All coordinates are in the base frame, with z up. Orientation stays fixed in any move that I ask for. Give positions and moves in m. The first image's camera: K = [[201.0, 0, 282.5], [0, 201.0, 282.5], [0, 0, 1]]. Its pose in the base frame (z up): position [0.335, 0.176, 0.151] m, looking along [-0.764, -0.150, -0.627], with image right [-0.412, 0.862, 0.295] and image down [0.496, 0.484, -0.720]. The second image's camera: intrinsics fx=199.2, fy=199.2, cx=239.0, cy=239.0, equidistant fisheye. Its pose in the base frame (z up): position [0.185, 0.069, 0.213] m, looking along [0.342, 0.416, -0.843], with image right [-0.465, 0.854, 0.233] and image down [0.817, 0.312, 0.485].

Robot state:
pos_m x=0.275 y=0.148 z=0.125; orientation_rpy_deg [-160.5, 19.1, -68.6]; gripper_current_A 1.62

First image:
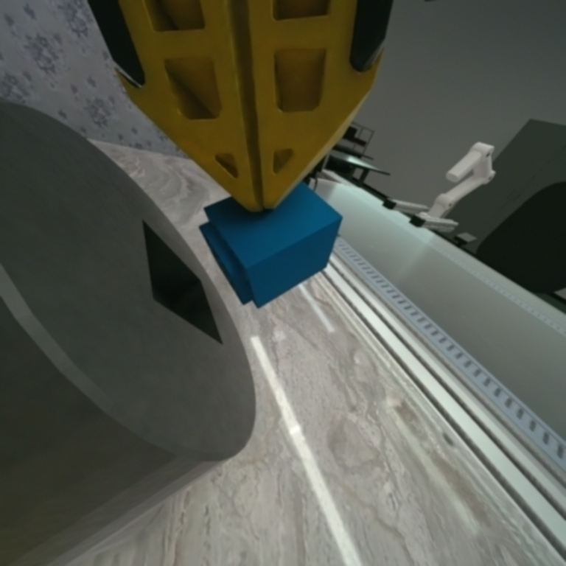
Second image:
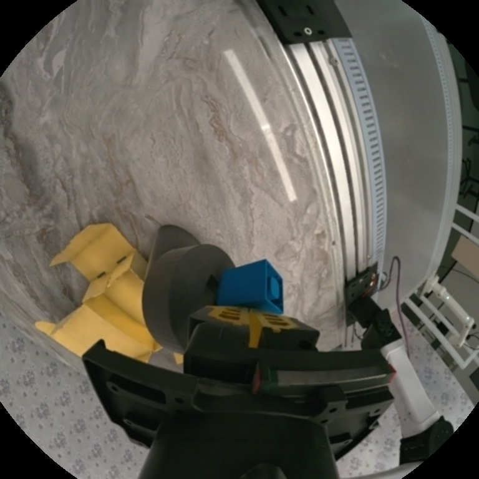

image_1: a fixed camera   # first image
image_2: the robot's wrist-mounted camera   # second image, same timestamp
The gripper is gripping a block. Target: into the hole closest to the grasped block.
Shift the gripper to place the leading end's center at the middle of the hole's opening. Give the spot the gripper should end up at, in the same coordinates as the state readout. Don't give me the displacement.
x=0.288 y=0.143 z=0.121
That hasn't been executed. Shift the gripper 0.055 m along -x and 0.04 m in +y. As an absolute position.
x=0.220 y=0.188 z=0.125
